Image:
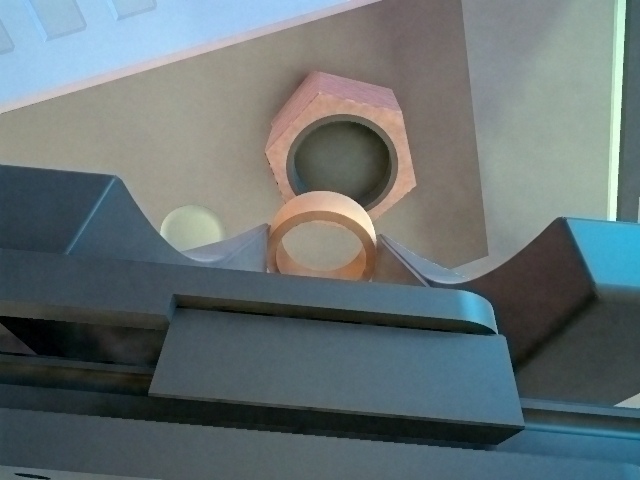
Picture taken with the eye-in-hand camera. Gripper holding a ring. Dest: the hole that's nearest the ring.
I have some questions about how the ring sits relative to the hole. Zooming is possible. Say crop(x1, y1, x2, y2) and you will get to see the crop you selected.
crop(190, 0, 450, 260)
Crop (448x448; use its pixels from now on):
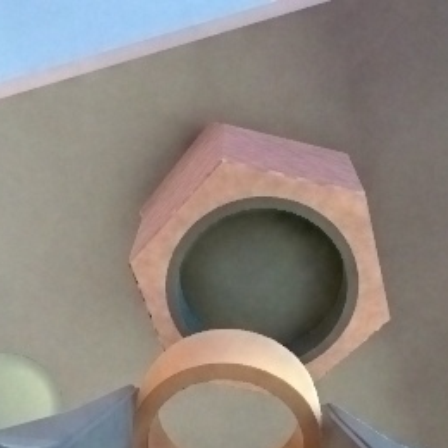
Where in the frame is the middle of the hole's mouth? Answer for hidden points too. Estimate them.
(261, 292)
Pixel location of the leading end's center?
(228, 408)
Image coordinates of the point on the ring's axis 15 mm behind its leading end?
(225, 445)
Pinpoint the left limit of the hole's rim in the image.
(176, 293)
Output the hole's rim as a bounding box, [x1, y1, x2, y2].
[177, 208, 347, 365]
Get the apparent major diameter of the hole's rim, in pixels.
171 px
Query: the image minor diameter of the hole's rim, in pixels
156 px
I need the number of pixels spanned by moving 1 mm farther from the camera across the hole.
3.7
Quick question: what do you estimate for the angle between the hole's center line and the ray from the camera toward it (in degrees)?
25 degrees
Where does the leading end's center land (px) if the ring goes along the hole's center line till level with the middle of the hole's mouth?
(229, 350)
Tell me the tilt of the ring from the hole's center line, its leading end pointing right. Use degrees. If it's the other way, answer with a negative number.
1
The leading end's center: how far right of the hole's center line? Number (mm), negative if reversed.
-8.2
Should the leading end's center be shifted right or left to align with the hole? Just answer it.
Right
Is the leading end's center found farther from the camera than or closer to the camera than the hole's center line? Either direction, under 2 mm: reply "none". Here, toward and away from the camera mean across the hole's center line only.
Farther
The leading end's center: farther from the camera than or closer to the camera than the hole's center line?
Farther
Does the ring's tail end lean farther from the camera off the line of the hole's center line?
No
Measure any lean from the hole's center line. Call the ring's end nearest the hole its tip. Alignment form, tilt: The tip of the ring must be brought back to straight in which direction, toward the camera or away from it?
The tip must be brought back 2° toward the camera.
